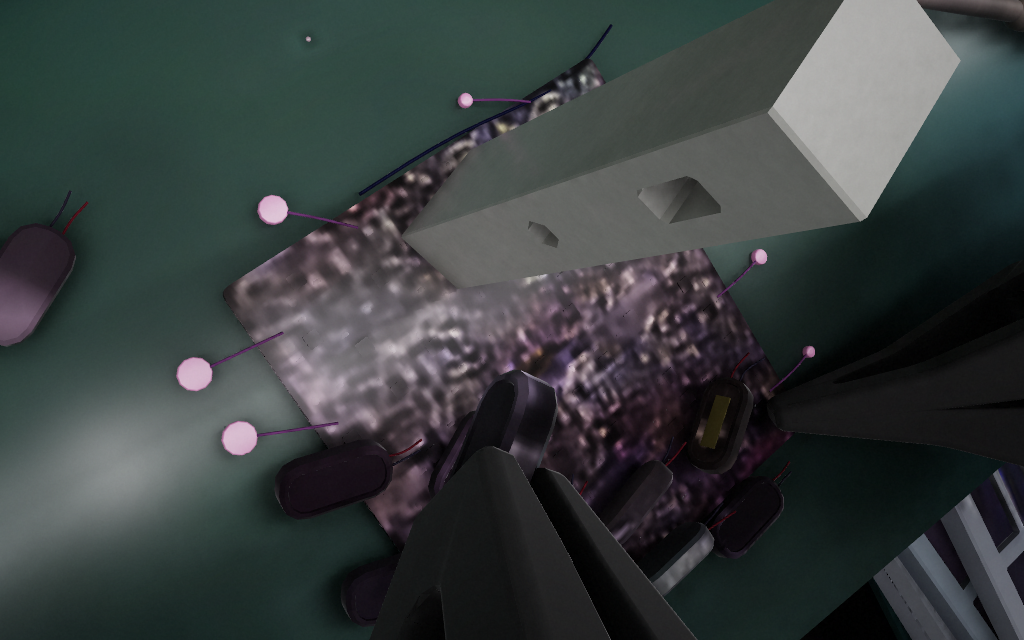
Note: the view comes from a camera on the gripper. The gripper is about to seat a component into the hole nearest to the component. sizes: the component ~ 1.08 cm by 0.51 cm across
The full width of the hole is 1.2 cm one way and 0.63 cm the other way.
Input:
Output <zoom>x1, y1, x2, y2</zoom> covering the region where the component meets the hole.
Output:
<zoom>420, 40, 890, 510</zoom>
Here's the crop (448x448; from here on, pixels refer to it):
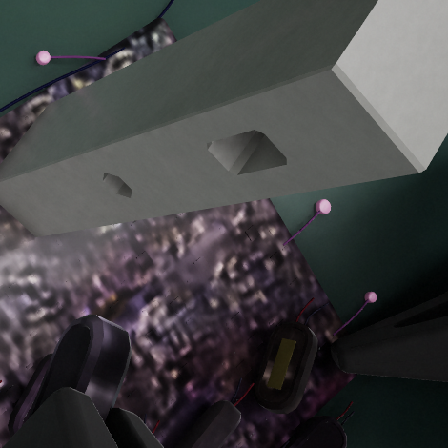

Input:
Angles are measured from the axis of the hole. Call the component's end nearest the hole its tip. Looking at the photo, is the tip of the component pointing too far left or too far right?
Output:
It's pointing too far left.

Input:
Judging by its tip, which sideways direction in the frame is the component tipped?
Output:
Left

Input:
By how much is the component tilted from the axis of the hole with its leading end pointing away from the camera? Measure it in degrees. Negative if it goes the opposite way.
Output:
-9

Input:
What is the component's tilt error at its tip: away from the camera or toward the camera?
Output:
The tip is off by 9° toward the camera.

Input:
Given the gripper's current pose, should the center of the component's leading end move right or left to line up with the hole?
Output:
Right

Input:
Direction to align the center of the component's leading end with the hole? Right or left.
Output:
Right

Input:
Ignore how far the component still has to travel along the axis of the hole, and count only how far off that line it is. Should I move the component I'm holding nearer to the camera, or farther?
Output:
I should move it farther.

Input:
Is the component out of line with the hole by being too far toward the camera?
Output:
Yes

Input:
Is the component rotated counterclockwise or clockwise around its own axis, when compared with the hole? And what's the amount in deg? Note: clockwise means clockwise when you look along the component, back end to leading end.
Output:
0 deg

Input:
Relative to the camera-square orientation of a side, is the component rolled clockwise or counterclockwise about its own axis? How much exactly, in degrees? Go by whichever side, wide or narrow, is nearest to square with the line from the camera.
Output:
26 deg clockwise
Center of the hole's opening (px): [245, 153]
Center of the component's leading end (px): [105, 319]
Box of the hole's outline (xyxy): [202, 128, 291, 176]
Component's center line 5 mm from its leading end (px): [89, 360]
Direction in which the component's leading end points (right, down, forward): [0.36, -0.92, 0.17]
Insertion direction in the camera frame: [0.56, -0.77, 0.31]
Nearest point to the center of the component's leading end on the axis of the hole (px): [119, 336]
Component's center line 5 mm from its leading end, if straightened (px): [80, 354]
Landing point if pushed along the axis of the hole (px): [234, 134]
